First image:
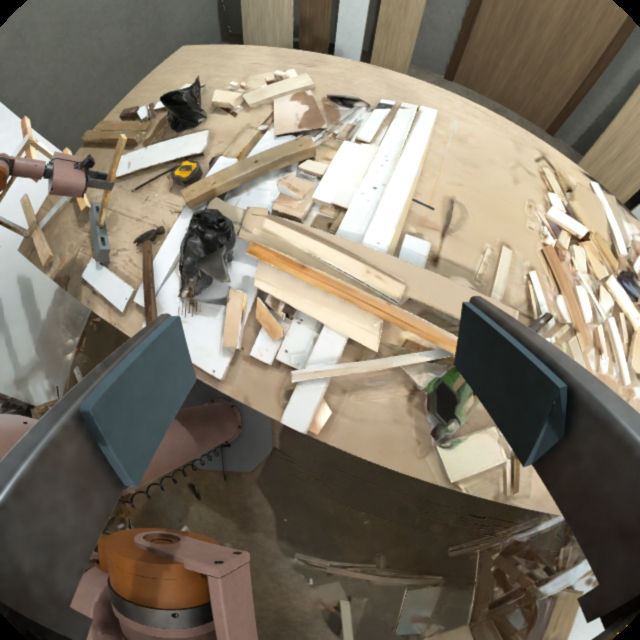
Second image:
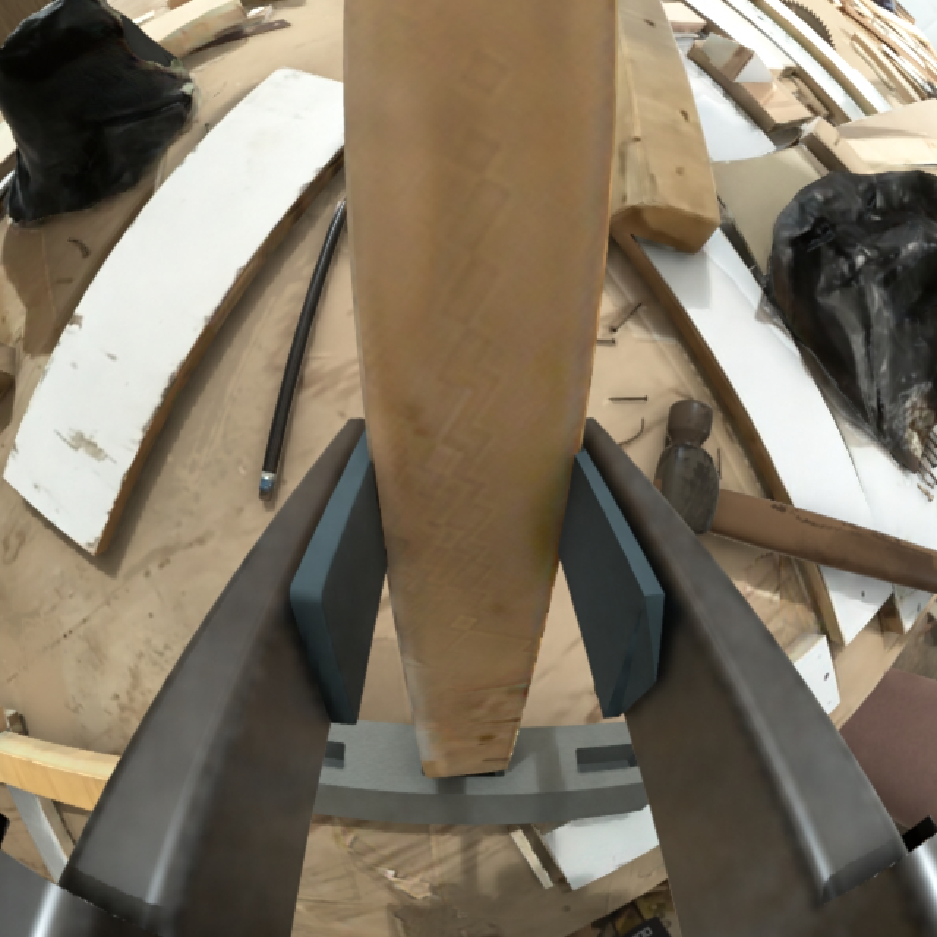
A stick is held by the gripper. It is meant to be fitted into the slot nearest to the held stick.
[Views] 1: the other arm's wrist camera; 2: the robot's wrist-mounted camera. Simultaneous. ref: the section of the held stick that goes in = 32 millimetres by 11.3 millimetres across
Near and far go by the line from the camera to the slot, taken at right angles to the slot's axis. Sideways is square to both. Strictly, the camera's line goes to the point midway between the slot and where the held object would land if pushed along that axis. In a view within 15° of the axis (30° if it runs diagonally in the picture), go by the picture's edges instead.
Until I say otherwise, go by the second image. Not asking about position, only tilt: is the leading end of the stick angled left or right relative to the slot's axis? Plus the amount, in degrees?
4° right
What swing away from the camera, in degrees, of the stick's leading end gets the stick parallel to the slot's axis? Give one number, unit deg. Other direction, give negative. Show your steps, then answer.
If it were straight, the stick would be seen about 25° from end-on
It's seen about 18° from end-on
Its tail end leans 25 - 18 = 7° towards the camera, so its leading end points away from the camera
Final answer: -7
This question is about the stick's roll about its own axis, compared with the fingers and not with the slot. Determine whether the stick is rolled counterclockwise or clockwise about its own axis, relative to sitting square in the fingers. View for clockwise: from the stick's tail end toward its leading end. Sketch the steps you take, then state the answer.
Across its leading end, its midline runs from x=424, y=766 to x=506, y=756
Square in the fingers, that would run from x=423, y=761 to x=506, y=760
So it's rolled about 7° counterclockwise
Final answer: Counterclockwise
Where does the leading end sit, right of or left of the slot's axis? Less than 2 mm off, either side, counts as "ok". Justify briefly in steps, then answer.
Leading end at x=465, y=761, slot at x=462, y=763
Gap along the axis ≈ 5.5 mm
Pushed straight in, it lands at x=463, y=767
Its miss has a component of 2.0 px right
Scale that way ≈ 2.53 px/mm
Offset = 2.0 / 2.53 = 0.8 mm
Final answer: ok
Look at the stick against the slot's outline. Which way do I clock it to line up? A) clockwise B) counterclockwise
A
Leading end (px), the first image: x=100, y=223
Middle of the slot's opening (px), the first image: x=100, y=224
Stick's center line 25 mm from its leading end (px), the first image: x=101, y=216
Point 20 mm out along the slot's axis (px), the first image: x=102, y=219
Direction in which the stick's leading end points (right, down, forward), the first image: [-0.59, 0.58, 0.57]
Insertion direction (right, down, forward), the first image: [-0.70, 0.51, 0.49]
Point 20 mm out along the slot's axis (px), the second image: x=467, y=742
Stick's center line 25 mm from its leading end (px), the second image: x=465, y=740
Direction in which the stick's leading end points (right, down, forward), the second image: [-0.01, 0.80, 0.59]
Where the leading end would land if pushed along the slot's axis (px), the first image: x=99, y=224
